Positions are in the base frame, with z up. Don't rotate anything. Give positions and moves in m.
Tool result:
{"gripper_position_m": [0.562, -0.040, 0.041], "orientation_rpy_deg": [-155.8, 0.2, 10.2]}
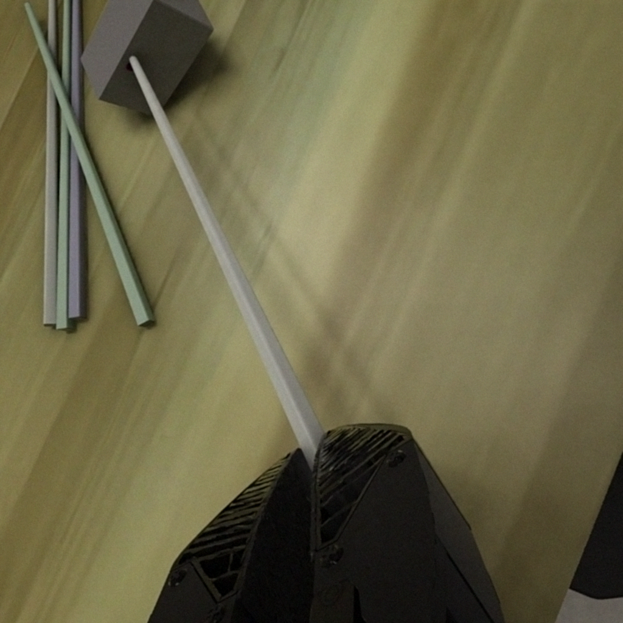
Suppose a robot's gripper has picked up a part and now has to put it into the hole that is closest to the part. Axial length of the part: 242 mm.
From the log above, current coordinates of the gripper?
[0.562, -0.040, 0.041]
